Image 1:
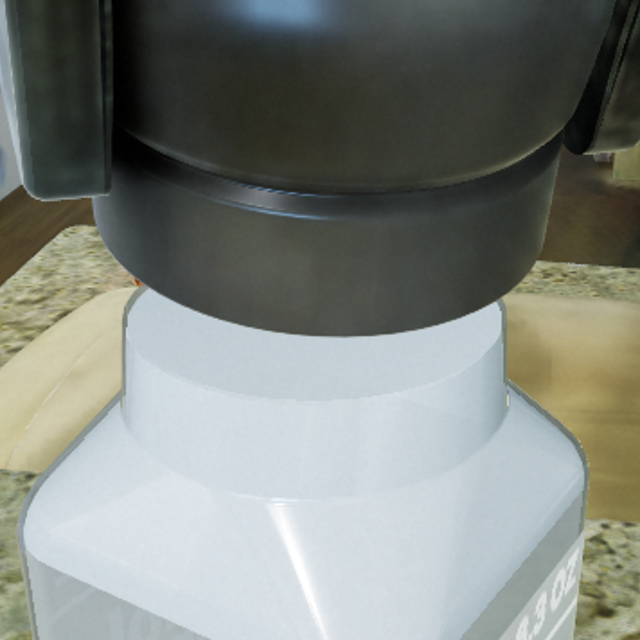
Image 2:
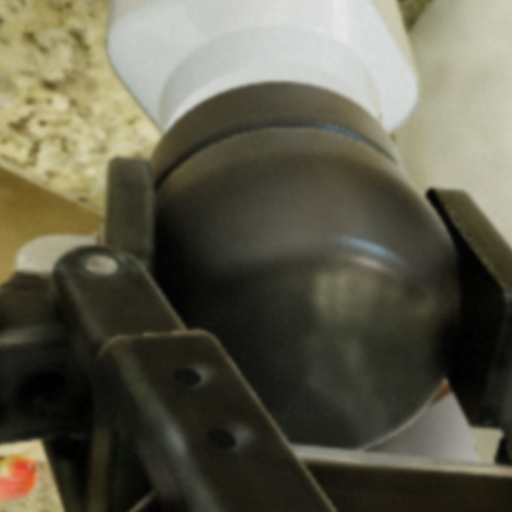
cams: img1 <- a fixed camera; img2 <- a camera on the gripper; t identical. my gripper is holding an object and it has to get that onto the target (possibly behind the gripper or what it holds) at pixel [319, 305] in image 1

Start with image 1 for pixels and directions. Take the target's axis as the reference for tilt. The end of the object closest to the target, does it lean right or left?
It leans left.
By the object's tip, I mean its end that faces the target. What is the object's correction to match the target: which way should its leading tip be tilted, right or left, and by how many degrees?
Right, 3 degrees
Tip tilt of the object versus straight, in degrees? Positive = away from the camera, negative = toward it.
+9°
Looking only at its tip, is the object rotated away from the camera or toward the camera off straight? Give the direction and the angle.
Away from the camera, 9°
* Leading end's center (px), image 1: [324, 210]
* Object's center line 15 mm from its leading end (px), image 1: [329, 78]
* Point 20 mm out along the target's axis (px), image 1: [315, 130]
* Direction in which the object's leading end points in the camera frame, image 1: [-0.11, 0.80, 0.60]
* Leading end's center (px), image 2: [271, 192]
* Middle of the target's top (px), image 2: [271, 150]
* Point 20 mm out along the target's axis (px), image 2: [279, 229]
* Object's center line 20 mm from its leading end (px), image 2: [284, 264]
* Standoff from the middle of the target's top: 11.1 mm
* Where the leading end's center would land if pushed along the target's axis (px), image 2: [266, 150]
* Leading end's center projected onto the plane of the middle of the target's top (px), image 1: [326, 304]
